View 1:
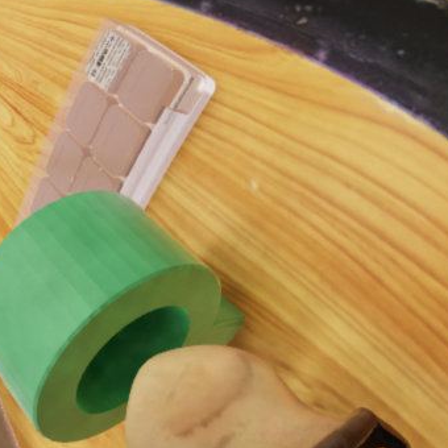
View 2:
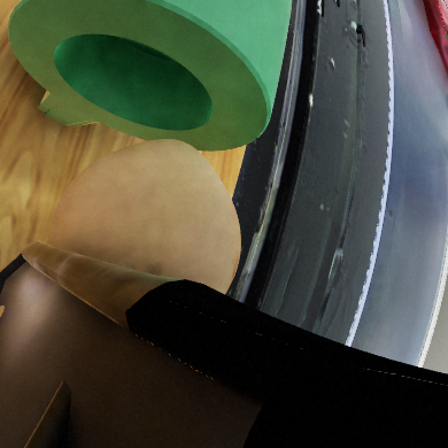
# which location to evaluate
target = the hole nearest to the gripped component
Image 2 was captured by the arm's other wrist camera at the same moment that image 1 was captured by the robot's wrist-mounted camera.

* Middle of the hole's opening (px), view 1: (135, 362)
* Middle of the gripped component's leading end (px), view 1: (147, 365)
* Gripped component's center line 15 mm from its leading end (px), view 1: (200, 419)
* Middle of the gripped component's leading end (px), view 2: (182, 143)
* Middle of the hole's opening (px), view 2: (130, 89)
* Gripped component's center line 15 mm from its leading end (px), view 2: (152, 222)
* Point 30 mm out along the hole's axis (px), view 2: (69, 235)
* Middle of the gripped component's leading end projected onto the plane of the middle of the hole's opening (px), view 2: (195, 107)
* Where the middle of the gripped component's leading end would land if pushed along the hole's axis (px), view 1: (123, 338)
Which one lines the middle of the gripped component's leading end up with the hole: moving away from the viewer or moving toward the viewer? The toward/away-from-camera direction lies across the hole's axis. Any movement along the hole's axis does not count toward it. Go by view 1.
Away
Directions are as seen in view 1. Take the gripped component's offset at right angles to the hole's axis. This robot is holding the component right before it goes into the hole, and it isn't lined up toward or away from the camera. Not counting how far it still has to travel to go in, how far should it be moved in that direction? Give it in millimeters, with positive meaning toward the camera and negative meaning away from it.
-12.8 mm
